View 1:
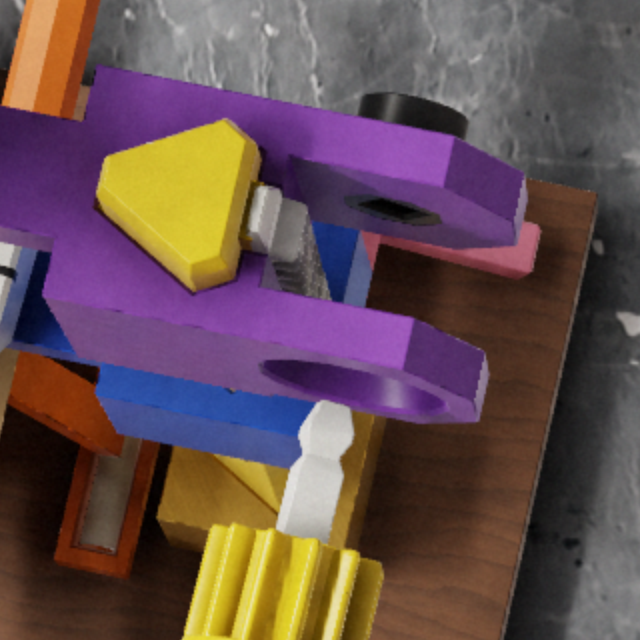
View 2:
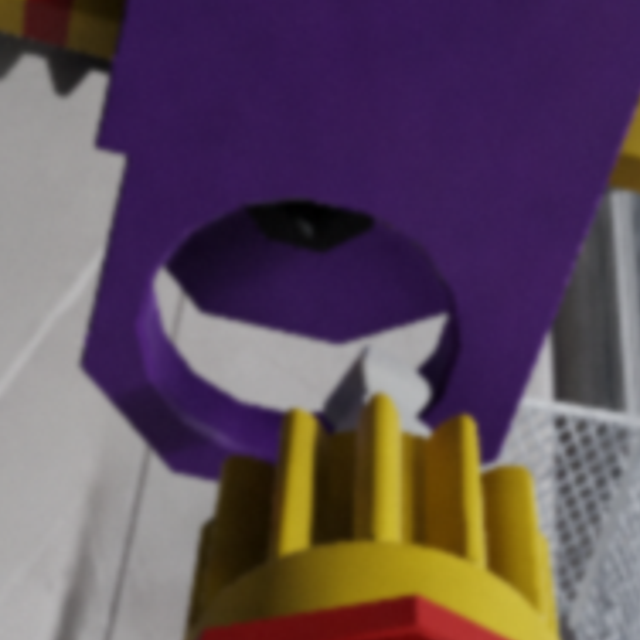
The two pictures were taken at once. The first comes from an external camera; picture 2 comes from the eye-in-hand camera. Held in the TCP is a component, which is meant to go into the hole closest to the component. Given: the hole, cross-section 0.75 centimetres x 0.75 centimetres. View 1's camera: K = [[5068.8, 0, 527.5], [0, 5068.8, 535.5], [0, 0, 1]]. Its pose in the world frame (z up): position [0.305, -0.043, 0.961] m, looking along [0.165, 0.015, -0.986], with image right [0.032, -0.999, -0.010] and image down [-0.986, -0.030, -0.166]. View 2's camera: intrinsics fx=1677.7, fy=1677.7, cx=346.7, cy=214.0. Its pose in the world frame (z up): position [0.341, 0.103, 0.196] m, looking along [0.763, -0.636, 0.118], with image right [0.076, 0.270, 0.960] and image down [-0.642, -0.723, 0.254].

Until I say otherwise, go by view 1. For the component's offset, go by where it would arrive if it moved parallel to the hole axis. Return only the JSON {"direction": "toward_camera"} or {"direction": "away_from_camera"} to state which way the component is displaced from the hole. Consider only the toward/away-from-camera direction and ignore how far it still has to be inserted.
{"direction": "toward_camera"}
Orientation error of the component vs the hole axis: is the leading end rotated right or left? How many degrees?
right, 1°
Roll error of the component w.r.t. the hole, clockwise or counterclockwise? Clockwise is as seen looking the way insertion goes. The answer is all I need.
counterclockwise
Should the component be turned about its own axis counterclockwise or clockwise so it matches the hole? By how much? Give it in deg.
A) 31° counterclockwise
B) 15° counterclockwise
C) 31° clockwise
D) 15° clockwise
D
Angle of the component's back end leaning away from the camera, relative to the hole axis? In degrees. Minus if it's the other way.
0
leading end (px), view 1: (333, 404)
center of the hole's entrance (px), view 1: (392, 209)
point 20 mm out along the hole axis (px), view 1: (364, 336)
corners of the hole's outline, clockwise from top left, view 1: (359, 204), (382, 199), (426, 214), (403, 219)
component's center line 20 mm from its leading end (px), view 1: (302, 533)
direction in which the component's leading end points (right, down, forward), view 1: [0.23, -0.96, 0.15]
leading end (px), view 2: (376, 370)
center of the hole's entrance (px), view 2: (312, 188)
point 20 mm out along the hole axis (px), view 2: (302, 290)
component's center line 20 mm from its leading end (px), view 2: (374, 512)
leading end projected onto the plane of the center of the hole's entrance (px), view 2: (380, 192)
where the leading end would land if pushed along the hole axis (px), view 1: (380, 196)
